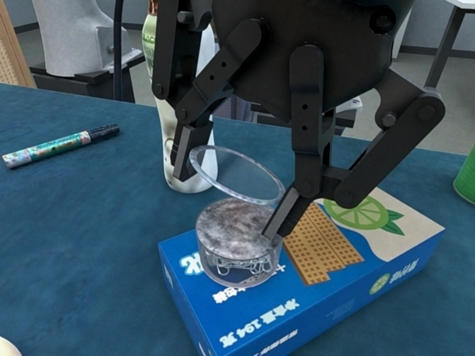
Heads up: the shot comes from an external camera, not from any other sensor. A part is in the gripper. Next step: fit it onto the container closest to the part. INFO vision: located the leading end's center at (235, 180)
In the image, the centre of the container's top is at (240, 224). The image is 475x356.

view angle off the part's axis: 65.8°
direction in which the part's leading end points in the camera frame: [-0.41, 0.82, 0.40]
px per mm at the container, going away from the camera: 1.1
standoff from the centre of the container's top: 35 mm
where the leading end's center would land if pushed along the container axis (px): (234, 223)
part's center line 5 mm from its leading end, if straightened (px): (235, 173)
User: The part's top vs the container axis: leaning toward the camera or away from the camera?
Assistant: away
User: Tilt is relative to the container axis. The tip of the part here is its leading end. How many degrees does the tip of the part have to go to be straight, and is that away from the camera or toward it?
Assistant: 10.4°, away from the camera
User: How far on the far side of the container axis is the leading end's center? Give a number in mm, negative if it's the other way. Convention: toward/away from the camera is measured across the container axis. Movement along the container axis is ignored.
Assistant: 1
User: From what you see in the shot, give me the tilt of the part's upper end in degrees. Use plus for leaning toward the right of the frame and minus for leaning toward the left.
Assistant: 22.9°
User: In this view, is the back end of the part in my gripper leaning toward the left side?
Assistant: No
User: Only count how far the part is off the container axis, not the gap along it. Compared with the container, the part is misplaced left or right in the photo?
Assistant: Left
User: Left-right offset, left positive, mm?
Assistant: 4 mm
